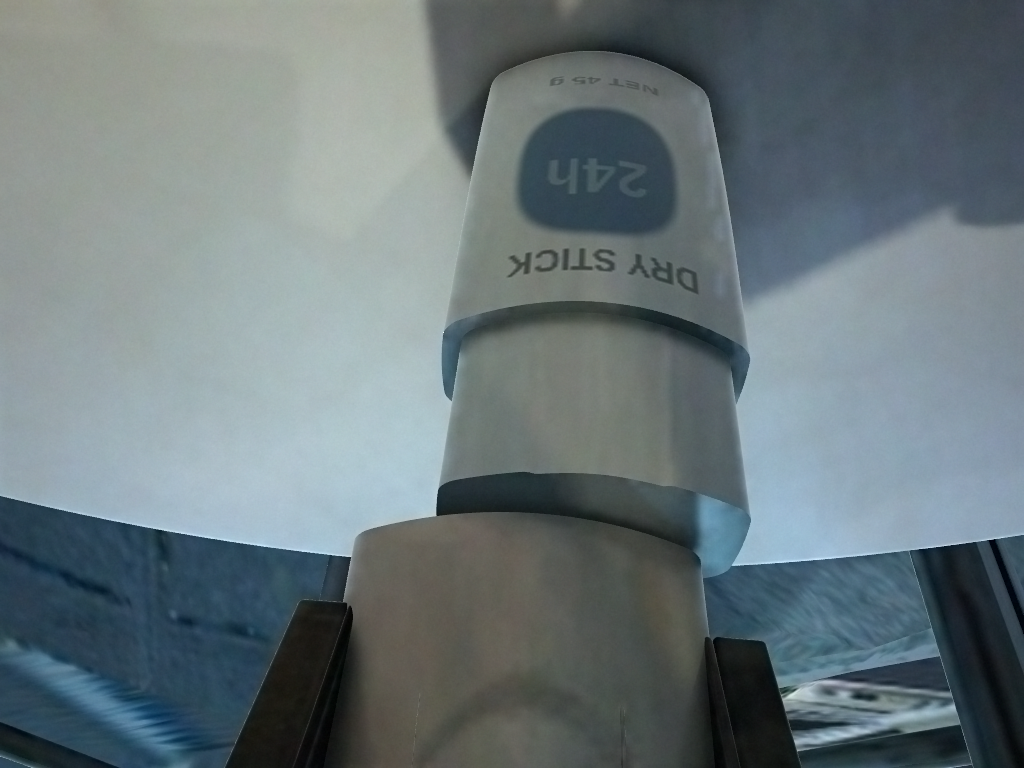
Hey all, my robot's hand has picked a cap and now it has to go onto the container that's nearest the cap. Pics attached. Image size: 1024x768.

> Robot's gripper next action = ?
Move the cap 8.0 mm right and 7.5 mm towards the camera. Then slide it straight on.
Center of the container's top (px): [588, 533]
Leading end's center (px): [525, 574]
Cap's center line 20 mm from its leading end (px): [516, 725]
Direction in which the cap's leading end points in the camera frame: [0.06, -0.74, 0.67]
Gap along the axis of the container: 2.3 mm
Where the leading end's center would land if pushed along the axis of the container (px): [526, 559]
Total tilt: 1°
